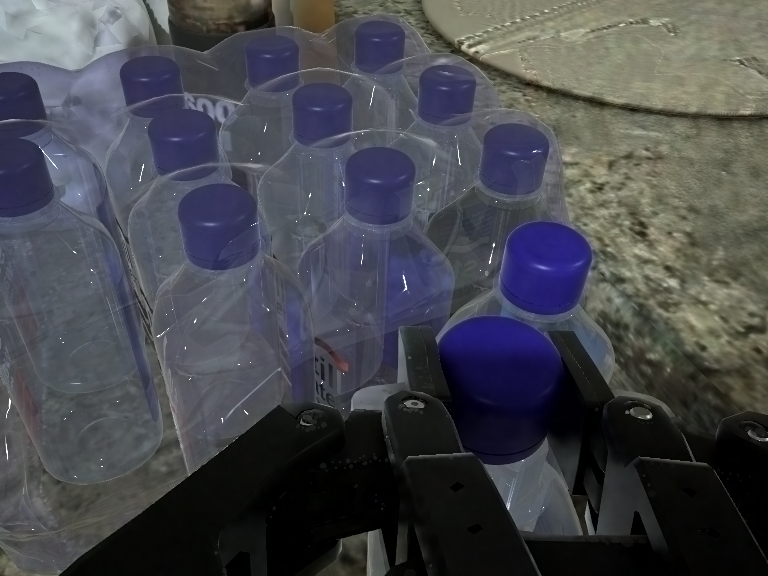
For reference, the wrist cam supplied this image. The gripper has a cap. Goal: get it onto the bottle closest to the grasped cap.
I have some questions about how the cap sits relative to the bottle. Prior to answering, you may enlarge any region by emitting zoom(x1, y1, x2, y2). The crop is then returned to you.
zoom(330, 320, 580, 570)
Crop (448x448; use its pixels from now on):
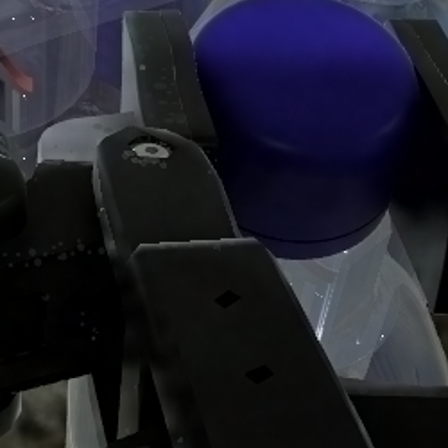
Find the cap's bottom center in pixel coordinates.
(281, 166)
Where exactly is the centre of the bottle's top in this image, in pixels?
(309, 198)
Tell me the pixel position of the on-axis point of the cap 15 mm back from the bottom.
(299, 92)
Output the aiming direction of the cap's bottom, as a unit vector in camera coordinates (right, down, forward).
[-0.06, 0.74, 0.67]
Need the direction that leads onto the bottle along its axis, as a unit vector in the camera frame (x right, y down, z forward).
[-0.04, 0.76, 0.65]
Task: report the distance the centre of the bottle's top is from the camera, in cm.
18.0 cm
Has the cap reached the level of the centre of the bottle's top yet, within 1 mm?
No
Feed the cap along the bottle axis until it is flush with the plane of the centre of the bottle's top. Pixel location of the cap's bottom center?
(269, 218)
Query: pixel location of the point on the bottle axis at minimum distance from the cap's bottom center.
(323, 146)
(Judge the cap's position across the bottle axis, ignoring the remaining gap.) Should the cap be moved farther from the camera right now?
Yes
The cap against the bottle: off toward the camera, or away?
toward the camera
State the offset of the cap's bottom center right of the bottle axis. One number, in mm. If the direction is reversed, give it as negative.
-4.8
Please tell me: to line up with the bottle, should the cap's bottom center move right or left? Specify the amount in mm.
4.8 mm right
